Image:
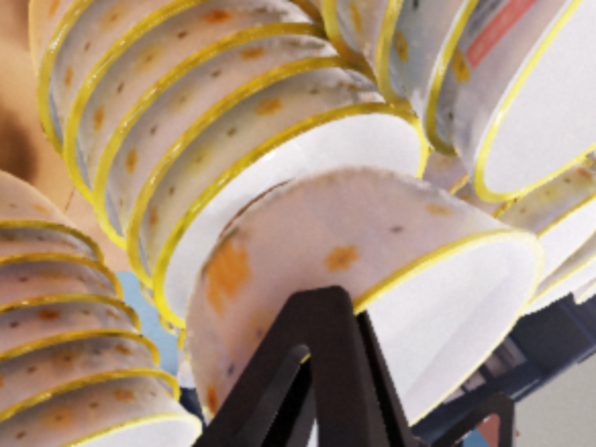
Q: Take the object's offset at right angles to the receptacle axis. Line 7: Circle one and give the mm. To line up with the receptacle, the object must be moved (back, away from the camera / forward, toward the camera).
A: Back, away from the camera, 15 mm
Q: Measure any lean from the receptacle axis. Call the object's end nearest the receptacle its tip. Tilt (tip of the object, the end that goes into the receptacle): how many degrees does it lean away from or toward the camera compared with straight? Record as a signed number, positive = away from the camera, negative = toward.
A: 8°
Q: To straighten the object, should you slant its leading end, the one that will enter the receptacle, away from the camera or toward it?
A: toward
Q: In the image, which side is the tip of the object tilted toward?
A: Left
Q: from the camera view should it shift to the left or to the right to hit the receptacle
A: to the right
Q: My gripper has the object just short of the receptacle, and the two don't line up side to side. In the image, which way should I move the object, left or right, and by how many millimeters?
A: Right, 8 mm
